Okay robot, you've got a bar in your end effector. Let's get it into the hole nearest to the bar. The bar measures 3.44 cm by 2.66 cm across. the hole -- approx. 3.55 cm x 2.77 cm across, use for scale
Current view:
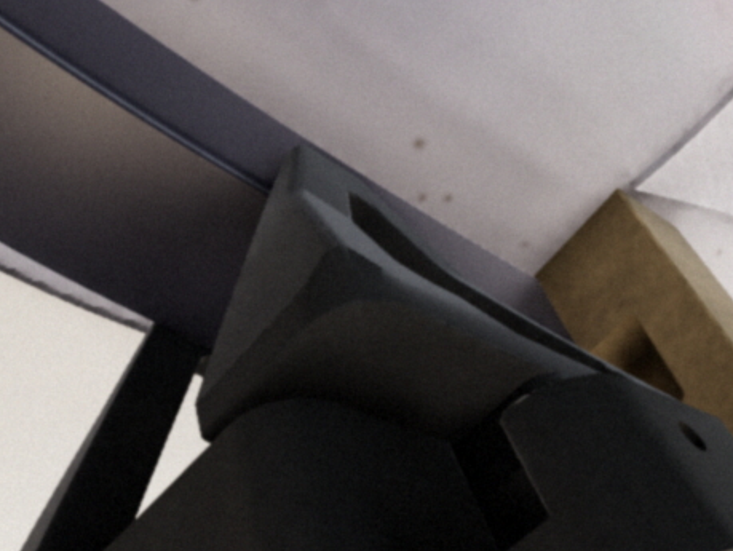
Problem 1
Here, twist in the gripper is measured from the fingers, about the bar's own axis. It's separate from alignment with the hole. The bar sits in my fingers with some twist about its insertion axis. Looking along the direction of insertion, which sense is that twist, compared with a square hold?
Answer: Clockwise
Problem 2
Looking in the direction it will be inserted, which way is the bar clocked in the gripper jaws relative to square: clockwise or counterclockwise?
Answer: Clockwise
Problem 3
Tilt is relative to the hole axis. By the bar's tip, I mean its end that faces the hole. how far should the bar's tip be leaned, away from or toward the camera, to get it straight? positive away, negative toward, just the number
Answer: -5°
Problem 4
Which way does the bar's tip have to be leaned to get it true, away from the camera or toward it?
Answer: Toward
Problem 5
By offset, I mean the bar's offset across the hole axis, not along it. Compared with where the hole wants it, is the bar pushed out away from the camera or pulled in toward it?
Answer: Pushed out
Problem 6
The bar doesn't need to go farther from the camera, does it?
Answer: No, it doesn't.
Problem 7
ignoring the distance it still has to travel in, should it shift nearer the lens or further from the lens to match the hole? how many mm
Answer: nearer the lens, 19.4 mm
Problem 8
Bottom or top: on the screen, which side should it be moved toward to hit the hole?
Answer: bottom
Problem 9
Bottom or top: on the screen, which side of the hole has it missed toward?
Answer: top
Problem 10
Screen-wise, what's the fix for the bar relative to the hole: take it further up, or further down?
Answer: Take it further down on the screen.
